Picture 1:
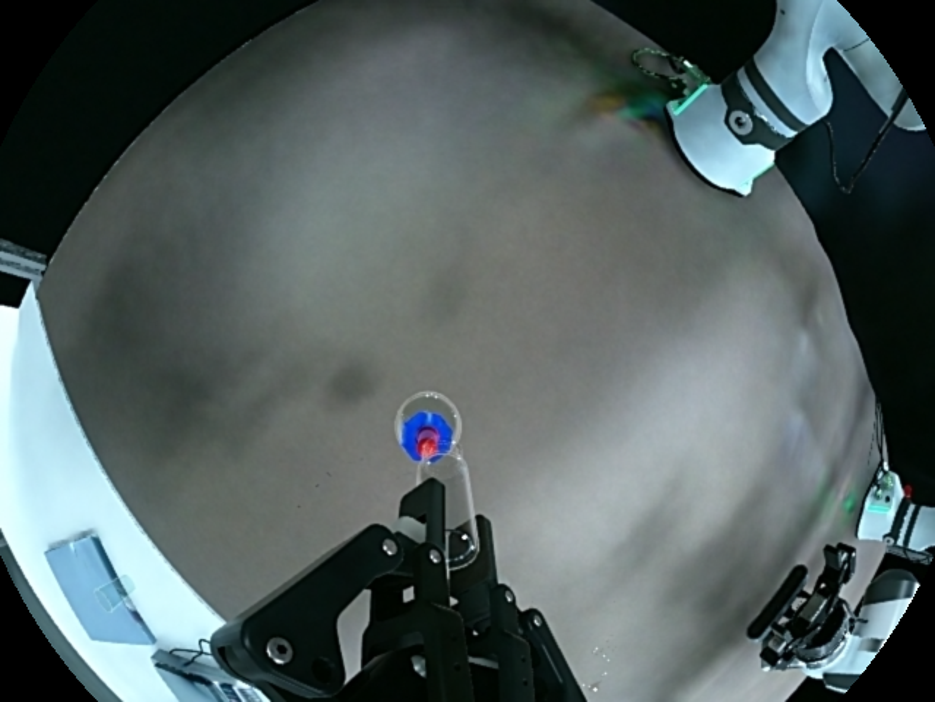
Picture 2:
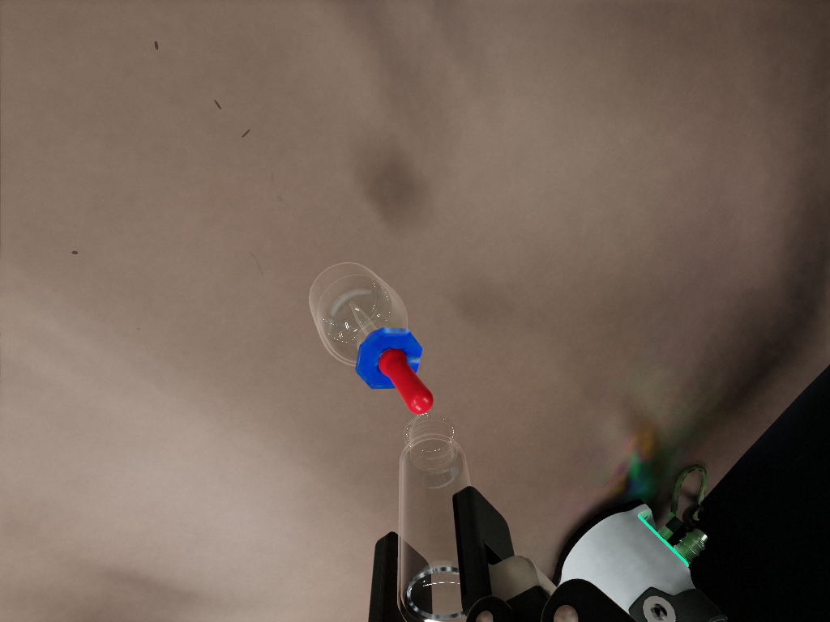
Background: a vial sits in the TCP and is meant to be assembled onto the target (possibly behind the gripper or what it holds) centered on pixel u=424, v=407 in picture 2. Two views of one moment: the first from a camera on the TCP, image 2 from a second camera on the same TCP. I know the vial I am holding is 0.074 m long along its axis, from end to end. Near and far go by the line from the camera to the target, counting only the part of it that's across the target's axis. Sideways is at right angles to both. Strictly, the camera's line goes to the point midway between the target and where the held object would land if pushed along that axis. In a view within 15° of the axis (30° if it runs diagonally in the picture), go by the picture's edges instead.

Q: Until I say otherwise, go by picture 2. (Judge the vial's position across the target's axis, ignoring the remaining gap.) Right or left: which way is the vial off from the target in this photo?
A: It's off to the left.

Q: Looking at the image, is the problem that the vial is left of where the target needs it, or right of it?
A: It's left of it.

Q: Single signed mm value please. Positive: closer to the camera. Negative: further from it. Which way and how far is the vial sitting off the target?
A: -7.6

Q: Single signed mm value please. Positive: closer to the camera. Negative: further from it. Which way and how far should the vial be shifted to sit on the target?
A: 7.6

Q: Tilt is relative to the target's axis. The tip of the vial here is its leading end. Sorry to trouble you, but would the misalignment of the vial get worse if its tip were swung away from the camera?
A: Yes

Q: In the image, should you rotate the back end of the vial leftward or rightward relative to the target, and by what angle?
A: Rightward, 18°

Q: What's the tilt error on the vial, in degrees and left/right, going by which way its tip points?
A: 18° right
